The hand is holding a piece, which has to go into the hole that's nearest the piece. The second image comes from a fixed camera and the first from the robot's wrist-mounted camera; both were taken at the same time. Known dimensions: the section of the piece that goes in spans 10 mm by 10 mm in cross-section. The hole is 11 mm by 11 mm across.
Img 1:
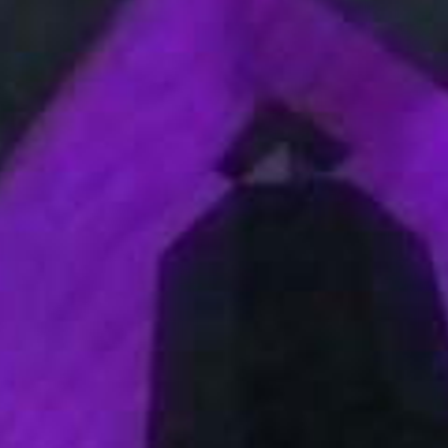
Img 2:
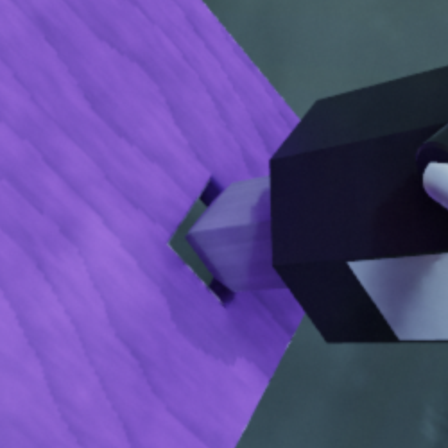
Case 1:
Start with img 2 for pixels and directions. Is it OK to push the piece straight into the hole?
Not yet. Turn the piece 6.1 deg anticlockwise, as seen from its back end. Shift the piece 1.9 mm further from the camera. Then push it straight in.
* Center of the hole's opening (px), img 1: (282, 159)
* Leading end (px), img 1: (284, 178)
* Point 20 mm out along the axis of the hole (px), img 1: (290, 256)
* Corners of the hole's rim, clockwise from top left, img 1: (272, 95), (353, 149), (291, 219), (211, 168)
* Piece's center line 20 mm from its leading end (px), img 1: (292, 272)
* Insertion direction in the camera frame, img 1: [-0.11, -0.46, 0.88]
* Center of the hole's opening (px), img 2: (219, 239)
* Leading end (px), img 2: (213, 239)
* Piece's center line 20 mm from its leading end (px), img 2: (326, 224)
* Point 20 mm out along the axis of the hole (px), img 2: (327, 224)
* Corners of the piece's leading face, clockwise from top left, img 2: (212, 195), (245, 241), (213, 284), (178, 236)
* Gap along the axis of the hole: 1.1 mm
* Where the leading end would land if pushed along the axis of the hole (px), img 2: (207, 239)
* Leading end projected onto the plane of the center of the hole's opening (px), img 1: (283, 173)
